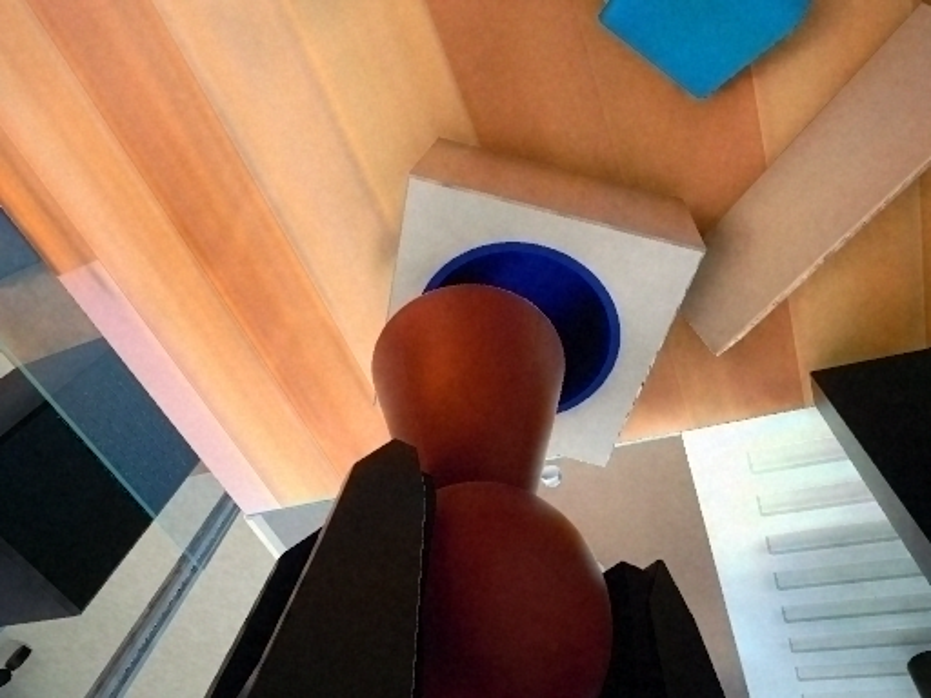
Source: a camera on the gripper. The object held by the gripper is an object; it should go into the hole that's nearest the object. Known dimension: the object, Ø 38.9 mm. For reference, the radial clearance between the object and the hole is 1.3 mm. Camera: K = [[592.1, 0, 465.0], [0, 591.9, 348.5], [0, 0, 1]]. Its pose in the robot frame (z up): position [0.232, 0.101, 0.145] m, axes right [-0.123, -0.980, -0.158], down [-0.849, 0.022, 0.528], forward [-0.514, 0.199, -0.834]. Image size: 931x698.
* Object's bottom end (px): (468, 368)
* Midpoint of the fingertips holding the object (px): (489, 542)
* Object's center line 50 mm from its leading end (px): (480, 577)
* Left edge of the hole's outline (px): (424, 318)
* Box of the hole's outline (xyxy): [424, 251, 610, 412]
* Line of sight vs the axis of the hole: 31°
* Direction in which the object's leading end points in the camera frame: [-0.03, -0.53, 0.85]
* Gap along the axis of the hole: 14.2 mm
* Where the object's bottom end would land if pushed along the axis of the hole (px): (477, 333)
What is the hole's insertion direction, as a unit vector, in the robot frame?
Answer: [0.00, 0.00, -1.00]
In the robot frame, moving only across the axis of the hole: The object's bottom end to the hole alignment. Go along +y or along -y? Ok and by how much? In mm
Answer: -y, 8.2 mm
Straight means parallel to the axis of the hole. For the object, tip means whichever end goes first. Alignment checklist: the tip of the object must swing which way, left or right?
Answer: right
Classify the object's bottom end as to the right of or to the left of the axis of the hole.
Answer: Left
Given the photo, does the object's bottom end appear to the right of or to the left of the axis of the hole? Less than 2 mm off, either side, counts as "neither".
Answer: Left
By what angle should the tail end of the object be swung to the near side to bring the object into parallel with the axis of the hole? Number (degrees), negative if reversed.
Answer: -2
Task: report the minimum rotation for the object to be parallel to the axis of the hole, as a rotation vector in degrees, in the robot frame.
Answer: [-11, 1, 0]
